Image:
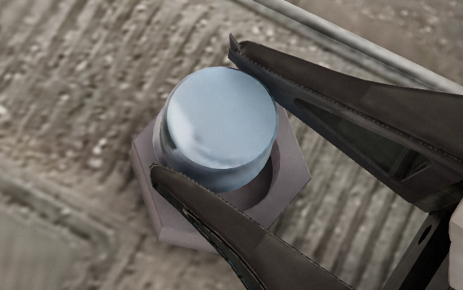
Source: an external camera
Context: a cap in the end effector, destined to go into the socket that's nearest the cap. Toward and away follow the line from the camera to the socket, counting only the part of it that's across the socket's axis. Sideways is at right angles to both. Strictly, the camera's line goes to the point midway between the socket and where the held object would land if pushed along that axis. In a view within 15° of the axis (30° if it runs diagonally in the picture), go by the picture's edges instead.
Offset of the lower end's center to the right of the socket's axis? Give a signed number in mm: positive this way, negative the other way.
-5
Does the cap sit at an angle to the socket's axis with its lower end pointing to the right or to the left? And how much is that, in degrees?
0.9 degrees right
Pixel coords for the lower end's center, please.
[212, 137]
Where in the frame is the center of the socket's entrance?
[223, 159]
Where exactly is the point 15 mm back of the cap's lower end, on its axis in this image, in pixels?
[219, 119]
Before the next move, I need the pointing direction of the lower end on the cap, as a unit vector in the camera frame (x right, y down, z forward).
[-0.13, 0.31, 0.94]
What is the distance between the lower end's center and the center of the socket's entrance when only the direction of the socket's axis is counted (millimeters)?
19
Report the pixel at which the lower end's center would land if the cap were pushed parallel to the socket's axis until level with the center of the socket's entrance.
[205, 156]
